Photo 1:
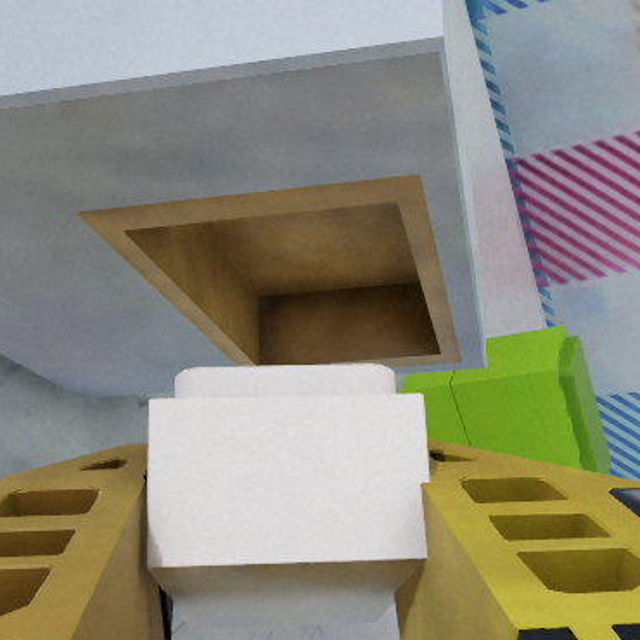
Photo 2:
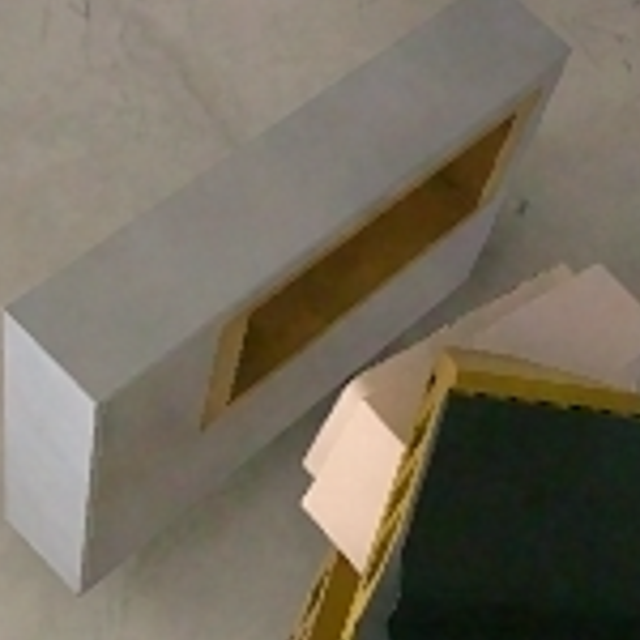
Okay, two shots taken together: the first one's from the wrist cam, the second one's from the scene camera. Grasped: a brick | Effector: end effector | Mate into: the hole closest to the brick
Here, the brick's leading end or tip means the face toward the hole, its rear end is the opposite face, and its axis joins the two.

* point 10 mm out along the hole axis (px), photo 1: (313, 366)
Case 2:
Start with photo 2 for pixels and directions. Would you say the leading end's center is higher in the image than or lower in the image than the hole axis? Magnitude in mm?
lower, 5.4 mm
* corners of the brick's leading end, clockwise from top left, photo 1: (172, 366), (397, 362), (356, 482), (203, 486)
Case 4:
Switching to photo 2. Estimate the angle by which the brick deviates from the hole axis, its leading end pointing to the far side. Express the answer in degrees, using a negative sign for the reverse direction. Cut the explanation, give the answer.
4
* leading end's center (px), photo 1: (282, 435)
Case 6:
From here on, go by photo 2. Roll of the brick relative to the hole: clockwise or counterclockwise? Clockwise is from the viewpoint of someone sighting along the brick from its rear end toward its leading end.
clockwise
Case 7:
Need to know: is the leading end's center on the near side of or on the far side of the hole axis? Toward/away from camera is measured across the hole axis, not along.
far side
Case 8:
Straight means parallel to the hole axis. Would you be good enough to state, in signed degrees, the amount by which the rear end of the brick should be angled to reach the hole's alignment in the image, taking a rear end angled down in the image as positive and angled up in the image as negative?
-3°
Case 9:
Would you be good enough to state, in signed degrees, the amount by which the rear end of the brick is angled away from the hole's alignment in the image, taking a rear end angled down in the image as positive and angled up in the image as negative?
+3°
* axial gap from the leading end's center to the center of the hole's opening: 21.2 mm
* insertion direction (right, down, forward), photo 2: [-0.72, -0.67, 0.18]
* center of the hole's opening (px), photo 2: (374, 255)
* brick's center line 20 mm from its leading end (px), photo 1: (286, 572)
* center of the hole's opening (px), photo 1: (312, 304)
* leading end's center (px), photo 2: (438, 358)
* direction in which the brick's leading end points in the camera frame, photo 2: [-0.67, -0.70, 0.25]
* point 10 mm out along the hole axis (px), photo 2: (413, 293)
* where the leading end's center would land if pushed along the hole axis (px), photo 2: (355, 278)
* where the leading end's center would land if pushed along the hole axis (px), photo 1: (280, 298)
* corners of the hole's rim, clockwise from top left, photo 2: (249, 313), (518, 109), (475, 209), (227, 406)
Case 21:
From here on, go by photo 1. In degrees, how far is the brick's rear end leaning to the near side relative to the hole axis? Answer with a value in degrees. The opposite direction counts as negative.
5
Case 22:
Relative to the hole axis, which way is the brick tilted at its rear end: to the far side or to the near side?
near side
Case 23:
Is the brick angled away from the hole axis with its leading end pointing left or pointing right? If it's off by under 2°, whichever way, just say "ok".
ok
